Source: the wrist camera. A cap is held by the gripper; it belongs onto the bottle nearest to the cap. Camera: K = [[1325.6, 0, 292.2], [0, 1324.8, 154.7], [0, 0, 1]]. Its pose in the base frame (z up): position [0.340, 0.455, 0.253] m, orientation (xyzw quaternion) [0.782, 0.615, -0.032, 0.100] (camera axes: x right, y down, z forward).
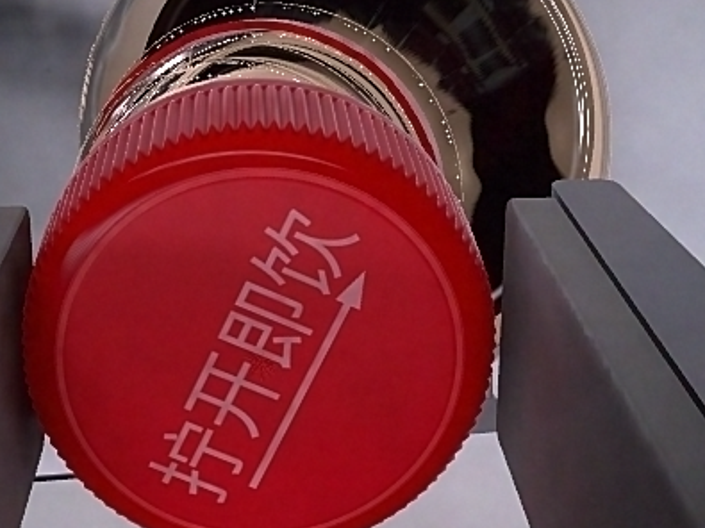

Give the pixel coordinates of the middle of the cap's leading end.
[258, 282]

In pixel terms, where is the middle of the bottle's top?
[226, 228]

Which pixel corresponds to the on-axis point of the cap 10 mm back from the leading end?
[260, 344]

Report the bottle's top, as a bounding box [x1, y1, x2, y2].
[64, 58, 398, 394]

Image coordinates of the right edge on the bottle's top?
[399, 234]

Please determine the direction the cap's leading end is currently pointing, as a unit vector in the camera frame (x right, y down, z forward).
[-0.04, -0.30, 0.95]

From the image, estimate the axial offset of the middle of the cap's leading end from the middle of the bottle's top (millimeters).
4.5

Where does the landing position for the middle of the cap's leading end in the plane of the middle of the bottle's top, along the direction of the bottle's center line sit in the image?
[270, 269]

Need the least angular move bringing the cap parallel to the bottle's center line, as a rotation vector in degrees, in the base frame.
[9, -13, 0]

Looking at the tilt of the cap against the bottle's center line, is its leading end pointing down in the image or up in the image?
up

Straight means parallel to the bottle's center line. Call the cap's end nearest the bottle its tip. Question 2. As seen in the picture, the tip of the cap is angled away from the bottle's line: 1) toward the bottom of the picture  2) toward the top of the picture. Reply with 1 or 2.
2

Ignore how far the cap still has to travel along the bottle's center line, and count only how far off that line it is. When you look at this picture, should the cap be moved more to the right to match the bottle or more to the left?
left

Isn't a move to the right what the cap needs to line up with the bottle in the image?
No

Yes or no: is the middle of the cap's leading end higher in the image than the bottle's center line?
no

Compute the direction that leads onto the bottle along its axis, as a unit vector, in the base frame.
[0.00, 0.00, -1.00]

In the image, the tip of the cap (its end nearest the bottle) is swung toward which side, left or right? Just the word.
left

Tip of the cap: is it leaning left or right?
Left.
